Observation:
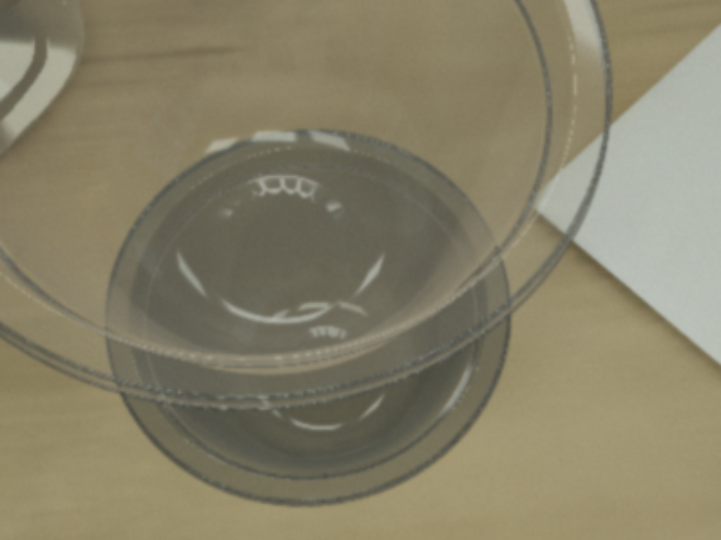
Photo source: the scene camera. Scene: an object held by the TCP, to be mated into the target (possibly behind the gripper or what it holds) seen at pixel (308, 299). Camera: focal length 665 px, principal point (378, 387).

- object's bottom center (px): (282, 240)
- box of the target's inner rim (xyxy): [129, 146, 487, 477]
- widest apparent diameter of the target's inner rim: 360 px
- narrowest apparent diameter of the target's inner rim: 328 px
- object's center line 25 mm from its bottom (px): (272, 171)
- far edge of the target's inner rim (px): (272, 150)
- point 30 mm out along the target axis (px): (294, 234)
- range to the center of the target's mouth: 16.0 cm
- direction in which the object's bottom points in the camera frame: [-0.07, 0.26, 0.96]
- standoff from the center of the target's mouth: 21.4 mm
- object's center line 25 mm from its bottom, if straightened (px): (263, 167)
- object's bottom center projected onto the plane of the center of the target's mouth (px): (293, 285)
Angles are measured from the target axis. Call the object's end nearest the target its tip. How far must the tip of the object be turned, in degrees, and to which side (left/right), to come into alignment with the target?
3 degrees, right
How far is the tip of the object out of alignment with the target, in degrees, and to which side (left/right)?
3 degrees, left
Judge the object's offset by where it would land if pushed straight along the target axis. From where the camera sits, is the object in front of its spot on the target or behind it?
behind
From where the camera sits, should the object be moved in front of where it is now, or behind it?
in front
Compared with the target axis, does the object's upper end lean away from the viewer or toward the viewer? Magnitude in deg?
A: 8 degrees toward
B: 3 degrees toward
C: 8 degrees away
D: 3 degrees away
B
